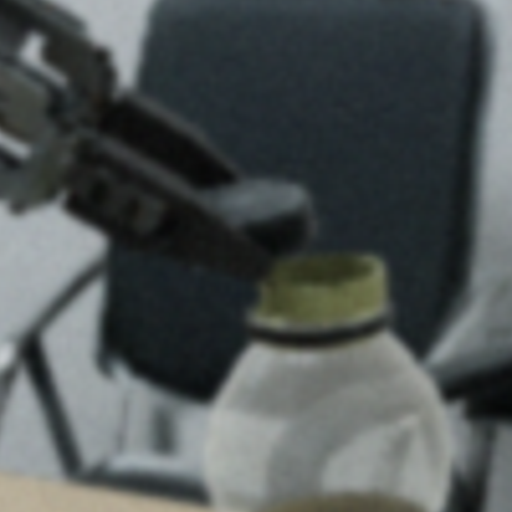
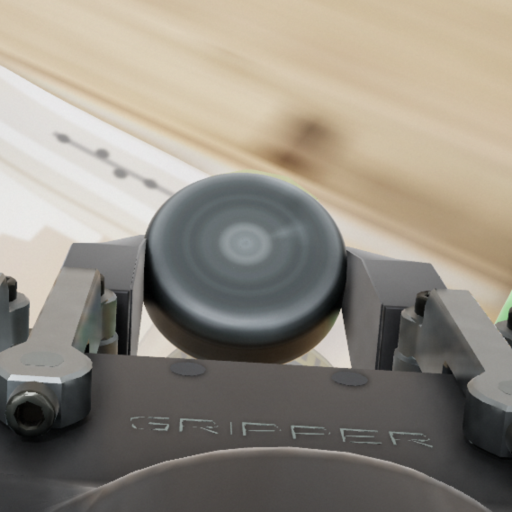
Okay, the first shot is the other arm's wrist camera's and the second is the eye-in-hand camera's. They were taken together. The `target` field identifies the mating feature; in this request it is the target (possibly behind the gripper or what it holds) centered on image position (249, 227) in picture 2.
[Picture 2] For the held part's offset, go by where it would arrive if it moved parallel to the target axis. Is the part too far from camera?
No
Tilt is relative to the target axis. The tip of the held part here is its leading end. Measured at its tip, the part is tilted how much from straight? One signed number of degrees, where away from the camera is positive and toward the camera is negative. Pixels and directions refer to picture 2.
+2.8°
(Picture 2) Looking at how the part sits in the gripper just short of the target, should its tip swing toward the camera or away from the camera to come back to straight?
Its tip should swing 2.8° toward the camera.
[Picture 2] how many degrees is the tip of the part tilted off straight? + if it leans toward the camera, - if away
-2.8°
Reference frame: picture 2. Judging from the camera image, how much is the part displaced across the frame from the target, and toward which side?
1.5 mm toward the left
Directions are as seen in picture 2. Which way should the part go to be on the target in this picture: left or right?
right
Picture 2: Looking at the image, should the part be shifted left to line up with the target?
No
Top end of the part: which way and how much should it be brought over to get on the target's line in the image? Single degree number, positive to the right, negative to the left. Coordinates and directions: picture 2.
-3.2°
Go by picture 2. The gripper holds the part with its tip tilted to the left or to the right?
The tip is tilted to the left.
